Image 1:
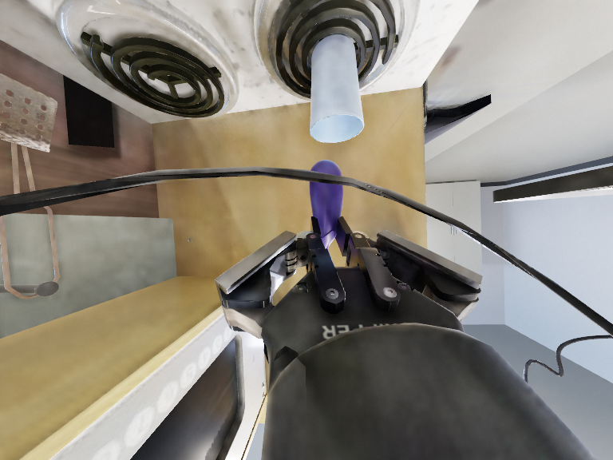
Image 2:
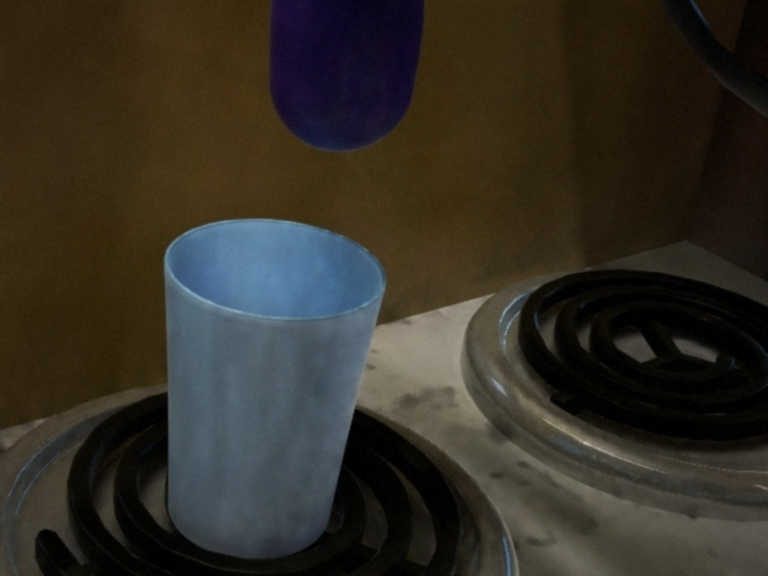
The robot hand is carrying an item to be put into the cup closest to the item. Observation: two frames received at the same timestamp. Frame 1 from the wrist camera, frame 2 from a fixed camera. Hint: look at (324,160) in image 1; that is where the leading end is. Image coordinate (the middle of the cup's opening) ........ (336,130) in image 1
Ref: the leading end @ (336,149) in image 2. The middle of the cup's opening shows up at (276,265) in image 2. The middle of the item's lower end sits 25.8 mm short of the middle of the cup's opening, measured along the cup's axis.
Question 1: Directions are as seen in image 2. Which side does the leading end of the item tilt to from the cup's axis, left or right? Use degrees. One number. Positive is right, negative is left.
+4
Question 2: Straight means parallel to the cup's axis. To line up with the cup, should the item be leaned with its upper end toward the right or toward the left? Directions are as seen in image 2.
Its upper end should be leaned toward the right.
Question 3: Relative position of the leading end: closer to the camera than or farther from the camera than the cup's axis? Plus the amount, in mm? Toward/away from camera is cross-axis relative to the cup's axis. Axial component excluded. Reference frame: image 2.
Farther, 7.1 mm
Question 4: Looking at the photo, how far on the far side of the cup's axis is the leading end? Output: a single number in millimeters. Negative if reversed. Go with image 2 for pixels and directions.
+7.1
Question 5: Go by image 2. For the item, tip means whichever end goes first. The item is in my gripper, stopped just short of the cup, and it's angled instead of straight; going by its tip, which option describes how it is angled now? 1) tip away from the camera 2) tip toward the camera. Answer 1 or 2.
2
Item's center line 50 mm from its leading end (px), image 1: (326,214)
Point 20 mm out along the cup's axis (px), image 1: (337,152)
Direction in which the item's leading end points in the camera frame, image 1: [-0.06, -0.99, -0.13]
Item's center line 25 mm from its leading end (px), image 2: (343,33)
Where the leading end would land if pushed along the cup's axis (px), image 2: (322,257)
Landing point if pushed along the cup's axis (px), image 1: (323,131)
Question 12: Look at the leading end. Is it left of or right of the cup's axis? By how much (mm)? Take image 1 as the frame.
Left, 12.0 mm
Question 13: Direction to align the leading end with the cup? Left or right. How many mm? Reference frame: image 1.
Right, 12.0 mm
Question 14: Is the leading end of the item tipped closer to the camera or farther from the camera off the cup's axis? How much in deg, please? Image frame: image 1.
Closer, 6°
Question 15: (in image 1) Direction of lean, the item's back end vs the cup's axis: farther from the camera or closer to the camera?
Farther
